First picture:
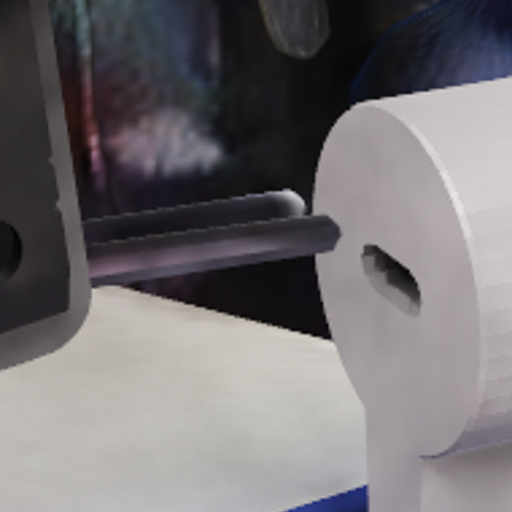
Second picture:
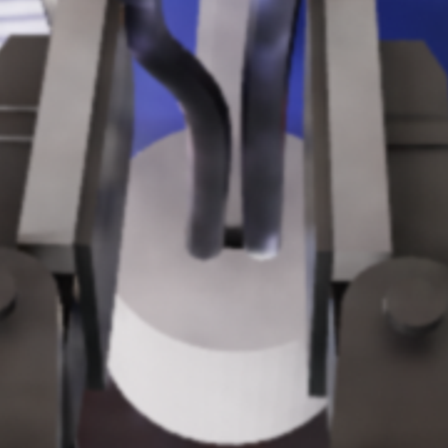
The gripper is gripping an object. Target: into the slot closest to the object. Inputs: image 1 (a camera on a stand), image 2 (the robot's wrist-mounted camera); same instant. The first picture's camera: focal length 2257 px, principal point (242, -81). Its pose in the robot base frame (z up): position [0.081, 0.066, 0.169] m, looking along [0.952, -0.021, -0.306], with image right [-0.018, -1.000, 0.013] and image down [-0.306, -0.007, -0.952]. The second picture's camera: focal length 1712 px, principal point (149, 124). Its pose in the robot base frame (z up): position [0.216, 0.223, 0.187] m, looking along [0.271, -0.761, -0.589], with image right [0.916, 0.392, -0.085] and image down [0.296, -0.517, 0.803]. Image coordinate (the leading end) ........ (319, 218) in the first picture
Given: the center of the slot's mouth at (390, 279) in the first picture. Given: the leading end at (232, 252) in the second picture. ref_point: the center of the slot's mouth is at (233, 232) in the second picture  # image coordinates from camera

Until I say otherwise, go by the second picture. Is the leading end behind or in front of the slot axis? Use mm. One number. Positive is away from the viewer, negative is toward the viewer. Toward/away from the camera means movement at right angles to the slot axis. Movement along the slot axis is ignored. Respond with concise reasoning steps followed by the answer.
The second picture: leading end at (232, 252), slot at (233, 232)
The first picture: leading end at (319, 218), slot at (390, 279)
Let g be the gap along the axis, d the offset away from the second picture's camera, and s the offset to the right in the second picture
s ≈ 0.1 mm
In the second picture it looks -2.6 mm out along the axis: 0.54 g + 0.84 d = -2.6
In the first picture it looks 5.8 mm out along the axis: 0.9 g + 0.22 d + 0.38 s = 5.8
Solving: g = 8.5 mm, d = -8.6 mm
=> -8.6
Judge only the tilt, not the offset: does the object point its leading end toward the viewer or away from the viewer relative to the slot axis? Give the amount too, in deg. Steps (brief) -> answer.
Leading end at (232, 252)
30 mm back along its center line: (240, 120)
If it were straight, that would be at (241, 111)
The difference has a component of 9.1 px toward the viewer
At about 7.1 px/mm, that's 9.1 / 7.1 = 1.3 mm
Its back end leans asin(1.3 / 30) = 2° that way, so its leading end points away from the viewer
=> 2° away
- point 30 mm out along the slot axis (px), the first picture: (122, 334)
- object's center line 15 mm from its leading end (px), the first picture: (183, 238)
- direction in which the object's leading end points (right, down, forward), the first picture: [0.91, -0.08, 0.41]
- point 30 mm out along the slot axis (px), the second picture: (241, 96)
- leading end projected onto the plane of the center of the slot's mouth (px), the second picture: (230, 286)
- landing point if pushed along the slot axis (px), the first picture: (393, 204)
